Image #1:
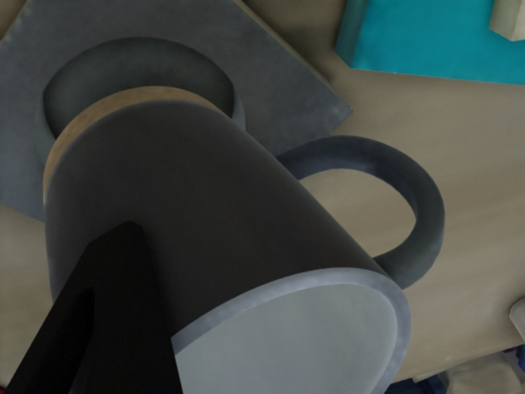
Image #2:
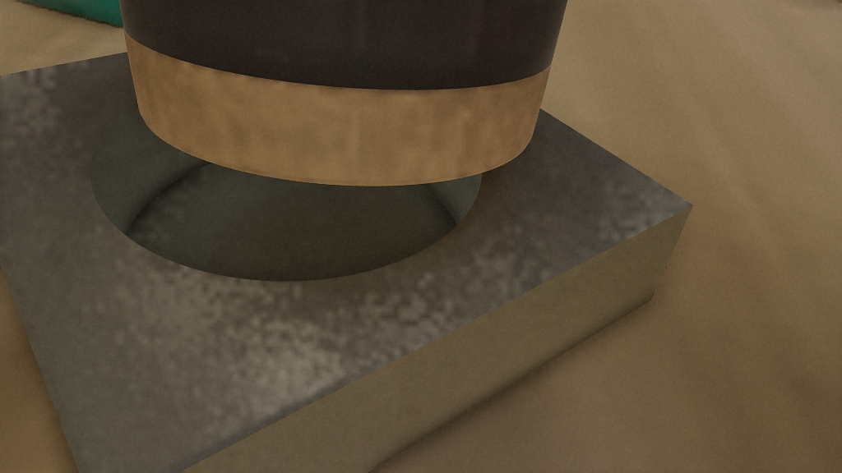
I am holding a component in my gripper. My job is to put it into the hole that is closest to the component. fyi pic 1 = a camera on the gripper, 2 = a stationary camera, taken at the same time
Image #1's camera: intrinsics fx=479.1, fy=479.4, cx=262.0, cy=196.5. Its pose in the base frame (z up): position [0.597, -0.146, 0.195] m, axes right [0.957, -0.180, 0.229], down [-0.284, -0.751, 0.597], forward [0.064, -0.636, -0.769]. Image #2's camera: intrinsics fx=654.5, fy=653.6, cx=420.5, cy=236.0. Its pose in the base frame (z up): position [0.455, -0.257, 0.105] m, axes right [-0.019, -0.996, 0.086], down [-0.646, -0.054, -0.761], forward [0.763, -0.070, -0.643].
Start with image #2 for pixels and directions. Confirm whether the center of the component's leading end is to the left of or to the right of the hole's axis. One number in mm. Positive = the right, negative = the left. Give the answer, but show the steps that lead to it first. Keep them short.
Leading end at (342, 109), hole at (294, 148)
Gap along the axis ≈ 11.6 mm
Pushed straight in, it lands at (342, 159)
Its miss has a component of 47.3 px to the right
Scale that way ≈ 4.87 px/mm
Offset = 47.3 / 4.87 = 9.7 mm
Answer: 9.7
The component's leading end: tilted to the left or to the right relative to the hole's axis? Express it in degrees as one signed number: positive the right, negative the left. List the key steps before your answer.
Leading end at (342, 109)
10 mm back along its center line: (344, 58)
If it were straight, that would be at (343, 62)
The difference has a component of 1.9 px to the right
At about 5.39 px/mm, that's 1.9 / 5.39 = 0.4 mm
Its back end leans asin(0.4 / 10) = 2° that way, so its leading end points to the left
Answer: -2
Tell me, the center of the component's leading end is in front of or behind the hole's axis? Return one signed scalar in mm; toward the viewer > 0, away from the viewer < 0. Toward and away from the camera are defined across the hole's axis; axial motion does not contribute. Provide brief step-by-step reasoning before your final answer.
Image #2: leading end at (342, 109), hole at (294, 148)
Image #1: leading end at (148, 178), hole at (145, 138)
Let g be the gap along the axis, d the offset away from image #2's camera, and s the offset to the right in image #2
s ≈ 9.7 mm
In image #2 it looks 7.4 mm out along the axis: 0.84 g + 0.54 d - 0.02 s = 7.4
In image #1 it looks -0.1 mm across the axis (right is positive): 0.93 d + 0.36 s = -0.1
Solving: g = 11.5 mm, d = -3.9 mm
Answer: 3.9
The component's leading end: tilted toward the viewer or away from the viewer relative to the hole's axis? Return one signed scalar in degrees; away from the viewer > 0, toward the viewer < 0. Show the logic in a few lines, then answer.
If it were straight, the component would be seen about 60° from end-on
It's seen about 72° from end-on
Its back end leans 72 - 60 = 12° away from the viewer, so its leading end points toward the viewer
Answer: -12
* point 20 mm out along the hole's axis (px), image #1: (148, 167)
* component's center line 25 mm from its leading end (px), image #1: (166, 215)
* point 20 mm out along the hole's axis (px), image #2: (290, 59)
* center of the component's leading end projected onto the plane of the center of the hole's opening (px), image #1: (147, 161)
